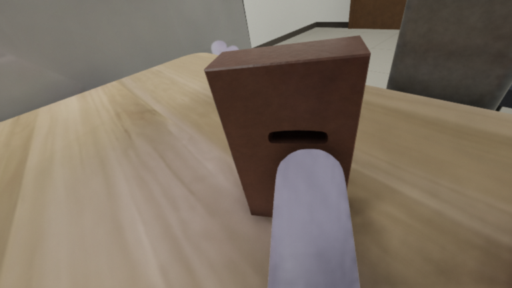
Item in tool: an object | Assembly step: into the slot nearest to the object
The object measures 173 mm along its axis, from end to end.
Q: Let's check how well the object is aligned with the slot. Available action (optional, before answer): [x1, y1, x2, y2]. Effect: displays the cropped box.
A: [190, 28, 450, 288]
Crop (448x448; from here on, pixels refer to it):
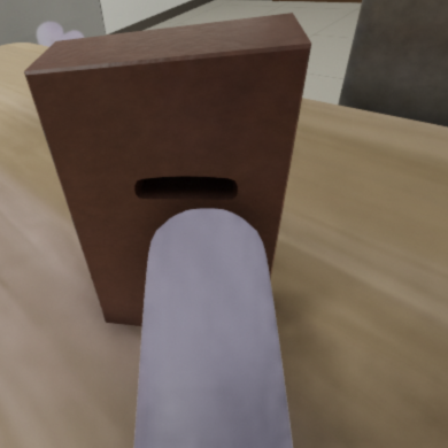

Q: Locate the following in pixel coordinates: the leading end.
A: x=207, y=211

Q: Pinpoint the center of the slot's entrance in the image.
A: x=184, y=187

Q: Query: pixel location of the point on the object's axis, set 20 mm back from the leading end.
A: x=205, y=306

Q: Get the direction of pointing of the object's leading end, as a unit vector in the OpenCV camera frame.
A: [0.19, -0.71, 0.68]

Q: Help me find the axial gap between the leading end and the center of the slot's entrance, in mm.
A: 13.4

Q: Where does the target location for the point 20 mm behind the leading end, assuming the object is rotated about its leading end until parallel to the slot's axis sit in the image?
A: x=204, y=300

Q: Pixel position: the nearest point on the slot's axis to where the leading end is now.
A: x=179, y=228

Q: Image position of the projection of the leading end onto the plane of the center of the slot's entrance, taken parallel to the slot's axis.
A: x=208, y=170

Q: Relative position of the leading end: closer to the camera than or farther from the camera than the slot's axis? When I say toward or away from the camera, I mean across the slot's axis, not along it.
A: Closer

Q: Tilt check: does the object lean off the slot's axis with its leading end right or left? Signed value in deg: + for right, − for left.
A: -1

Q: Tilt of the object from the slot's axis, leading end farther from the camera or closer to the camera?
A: Closer

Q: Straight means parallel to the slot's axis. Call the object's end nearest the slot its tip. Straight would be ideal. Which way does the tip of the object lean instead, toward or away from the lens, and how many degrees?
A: Toward the lens, 5°

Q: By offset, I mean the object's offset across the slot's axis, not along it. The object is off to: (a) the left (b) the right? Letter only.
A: b
